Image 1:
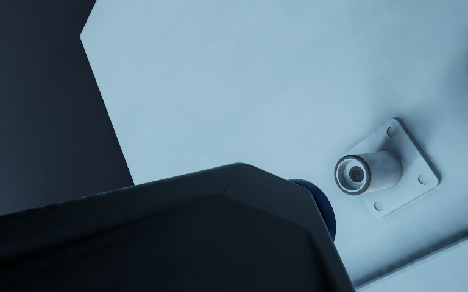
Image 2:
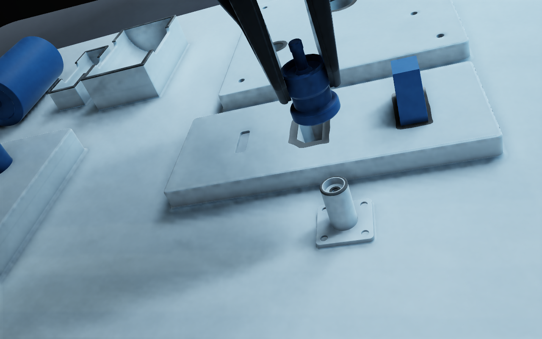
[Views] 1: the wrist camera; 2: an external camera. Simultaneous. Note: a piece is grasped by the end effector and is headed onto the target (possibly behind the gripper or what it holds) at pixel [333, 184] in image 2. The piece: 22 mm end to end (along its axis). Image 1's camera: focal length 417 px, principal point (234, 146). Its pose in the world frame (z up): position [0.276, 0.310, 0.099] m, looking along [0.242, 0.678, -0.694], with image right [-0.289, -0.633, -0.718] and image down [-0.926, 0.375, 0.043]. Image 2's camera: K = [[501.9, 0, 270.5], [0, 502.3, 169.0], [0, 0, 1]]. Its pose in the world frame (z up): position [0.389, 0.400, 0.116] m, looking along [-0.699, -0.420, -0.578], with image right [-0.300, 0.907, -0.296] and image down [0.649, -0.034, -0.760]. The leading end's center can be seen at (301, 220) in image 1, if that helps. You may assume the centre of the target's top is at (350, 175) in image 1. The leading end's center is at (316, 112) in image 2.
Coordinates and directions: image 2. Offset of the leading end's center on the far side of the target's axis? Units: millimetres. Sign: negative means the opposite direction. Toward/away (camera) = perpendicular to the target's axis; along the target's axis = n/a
6

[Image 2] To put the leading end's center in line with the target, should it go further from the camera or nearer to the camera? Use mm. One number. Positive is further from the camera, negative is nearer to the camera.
-6

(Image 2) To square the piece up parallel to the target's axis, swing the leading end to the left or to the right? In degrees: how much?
Left, 1 degree

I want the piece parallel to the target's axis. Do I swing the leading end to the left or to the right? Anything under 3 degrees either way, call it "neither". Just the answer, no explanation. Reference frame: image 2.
neither

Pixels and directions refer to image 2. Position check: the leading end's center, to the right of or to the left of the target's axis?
Right
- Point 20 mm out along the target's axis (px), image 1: (289, 186)
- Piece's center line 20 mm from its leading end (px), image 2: (296, 47)
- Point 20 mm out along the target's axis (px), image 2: (316, 129)
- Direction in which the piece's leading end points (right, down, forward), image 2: [0.31, 0.75, 0.58]
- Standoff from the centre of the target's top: 21 mm
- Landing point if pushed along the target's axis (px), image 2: (334, 171)
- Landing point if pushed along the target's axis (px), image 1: (366, 202)

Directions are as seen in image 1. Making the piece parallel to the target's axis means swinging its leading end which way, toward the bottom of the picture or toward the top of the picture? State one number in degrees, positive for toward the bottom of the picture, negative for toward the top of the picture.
-1

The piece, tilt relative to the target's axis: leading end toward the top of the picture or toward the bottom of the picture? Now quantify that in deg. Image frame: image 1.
Down, 1 degree
